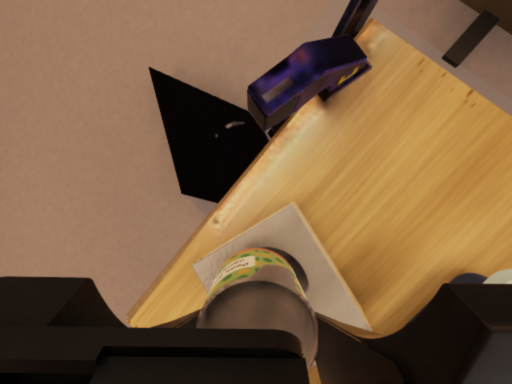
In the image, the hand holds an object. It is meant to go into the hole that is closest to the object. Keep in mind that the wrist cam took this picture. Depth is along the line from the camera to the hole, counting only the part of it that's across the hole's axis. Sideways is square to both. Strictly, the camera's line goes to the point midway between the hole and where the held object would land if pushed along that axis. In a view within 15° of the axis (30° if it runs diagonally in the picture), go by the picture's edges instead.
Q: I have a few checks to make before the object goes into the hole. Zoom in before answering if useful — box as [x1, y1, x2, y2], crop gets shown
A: [150, 180, 350, 380]
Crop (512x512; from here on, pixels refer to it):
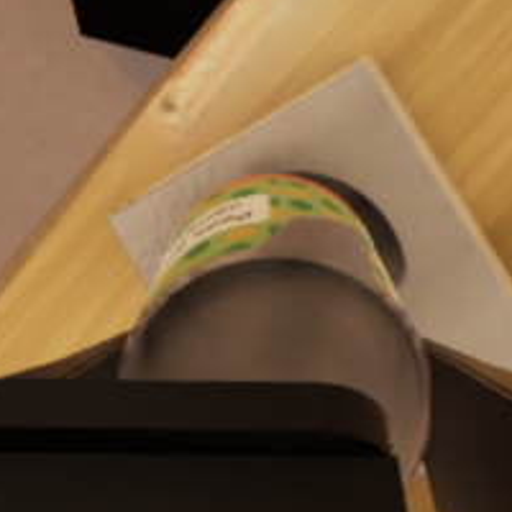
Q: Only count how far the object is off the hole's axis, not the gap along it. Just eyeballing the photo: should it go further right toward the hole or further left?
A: It should go further right.
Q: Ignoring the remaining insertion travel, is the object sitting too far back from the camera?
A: No.
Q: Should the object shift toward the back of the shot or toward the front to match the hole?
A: Toward the back
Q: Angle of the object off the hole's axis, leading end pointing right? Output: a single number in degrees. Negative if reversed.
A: -11.5
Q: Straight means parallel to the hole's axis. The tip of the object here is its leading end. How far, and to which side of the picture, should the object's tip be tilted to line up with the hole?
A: 11.5° to the right
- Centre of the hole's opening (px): [300, 275]
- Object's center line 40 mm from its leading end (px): [272, 359]
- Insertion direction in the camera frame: [0.18, -0.02, 0.98]
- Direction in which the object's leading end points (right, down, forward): [-0.01, -0.07, 1.00]
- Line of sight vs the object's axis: 24.7°
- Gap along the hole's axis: 15.7 mm
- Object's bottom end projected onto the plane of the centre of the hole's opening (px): [280, 259]
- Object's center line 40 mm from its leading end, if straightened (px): [238, 348]
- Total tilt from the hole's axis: 11.6°
